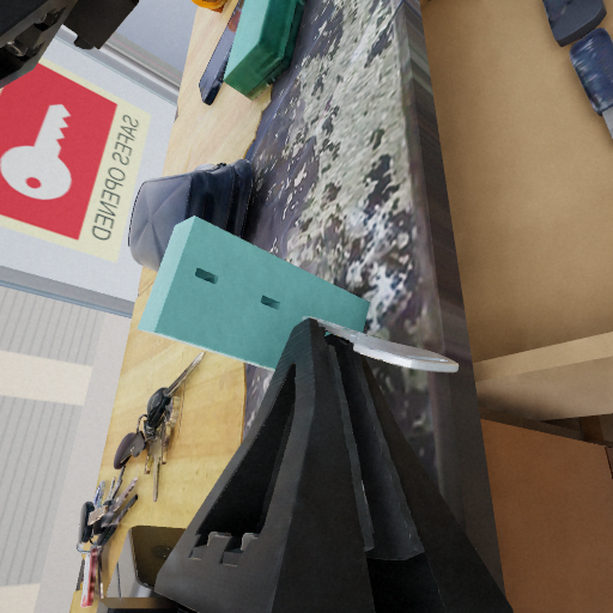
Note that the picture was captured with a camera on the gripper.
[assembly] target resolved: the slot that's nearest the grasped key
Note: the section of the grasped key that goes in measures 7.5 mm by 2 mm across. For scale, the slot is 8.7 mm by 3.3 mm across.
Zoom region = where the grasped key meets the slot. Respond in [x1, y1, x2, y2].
[220, 230, 380, 390]
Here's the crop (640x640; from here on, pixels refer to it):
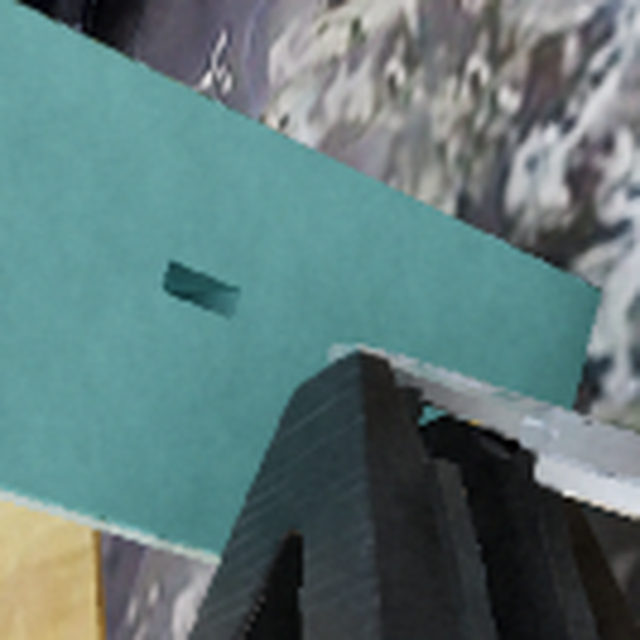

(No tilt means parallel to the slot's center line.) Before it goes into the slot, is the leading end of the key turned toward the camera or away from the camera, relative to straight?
away

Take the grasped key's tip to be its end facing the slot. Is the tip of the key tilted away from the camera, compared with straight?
Yes

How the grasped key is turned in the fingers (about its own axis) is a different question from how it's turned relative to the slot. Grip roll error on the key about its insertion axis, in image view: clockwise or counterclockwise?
counterclockwise

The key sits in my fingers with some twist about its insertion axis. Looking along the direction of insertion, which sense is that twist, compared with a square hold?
Counterclockwise

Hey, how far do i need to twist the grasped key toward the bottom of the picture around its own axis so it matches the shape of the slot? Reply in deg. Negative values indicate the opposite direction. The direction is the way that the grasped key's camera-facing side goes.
-12

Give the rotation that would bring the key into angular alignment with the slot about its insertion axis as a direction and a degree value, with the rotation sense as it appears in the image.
clockwise 12 deg

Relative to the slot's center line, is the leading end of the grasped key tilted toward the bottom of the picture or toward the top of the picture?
Up

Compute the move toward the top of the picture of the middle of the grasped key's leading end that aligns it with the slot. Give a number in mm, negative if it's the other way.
5.7

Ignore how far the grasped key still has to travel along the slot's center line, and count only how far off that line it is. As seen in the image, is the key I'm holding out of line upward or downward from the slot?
downward

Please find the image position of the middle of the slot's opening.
(201, 290)

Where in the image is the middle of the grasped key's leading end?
(340, 351)

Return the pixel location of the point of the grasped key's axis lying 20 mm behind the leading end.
(465, 396)

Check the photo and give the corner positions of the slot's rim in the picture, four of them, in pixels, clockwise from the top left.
(170, 259), (241, 289), (232, 320), (160, 290)

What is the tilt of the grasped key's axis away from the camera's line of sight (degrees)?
31

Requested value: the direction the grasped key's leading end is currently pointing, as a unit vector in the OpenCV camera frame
[-0.48, -0.15, 0.86]

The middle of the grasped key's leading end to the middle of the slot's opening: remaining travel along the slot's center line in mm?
24.4 mm

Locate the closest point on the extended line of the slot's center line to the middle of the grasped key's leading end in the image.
(344, 286)

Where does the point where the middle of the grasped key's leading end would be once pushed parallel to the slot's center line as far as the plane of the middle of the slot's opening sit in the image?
(197, 347)
